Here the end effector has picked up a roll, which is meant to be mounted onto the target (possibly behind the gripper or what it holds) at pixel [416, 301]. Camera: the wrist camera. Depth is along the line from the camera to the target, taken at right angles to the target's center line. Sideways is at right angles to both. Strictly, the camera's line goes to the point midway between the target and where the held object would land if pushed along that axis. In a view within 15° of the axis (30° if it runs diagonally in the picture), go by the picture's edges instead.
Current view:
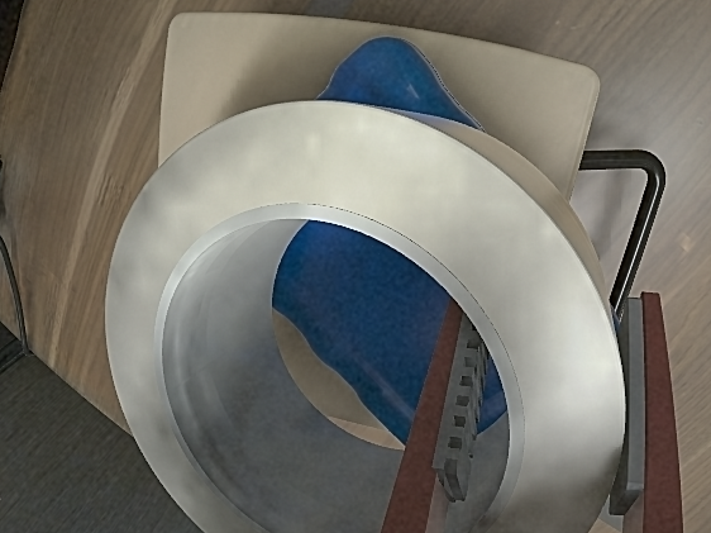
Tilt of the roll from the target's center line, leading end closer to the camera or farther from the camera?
Farther
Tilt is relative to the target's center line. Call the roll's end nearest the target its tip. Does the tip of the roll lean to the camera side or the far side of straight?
It leans to the far side, by 3°.
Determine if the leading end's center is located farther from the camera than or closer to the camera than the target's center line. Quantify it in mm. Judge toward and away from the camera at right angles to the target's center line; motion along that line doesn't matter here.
Farther, 5.4 mm
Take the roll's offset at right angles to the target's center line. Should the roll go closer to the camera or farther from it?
Closer
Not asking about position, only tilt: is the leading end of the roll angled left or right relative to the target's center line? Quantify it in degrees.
Right, 8°
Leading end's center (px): (394, 335)
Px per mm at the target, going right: 3.4
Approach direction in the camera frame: [0.08, -0.46, 0.88]
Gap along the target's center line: 14.3 mm
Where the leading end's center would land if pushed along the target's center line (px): (404, 313)
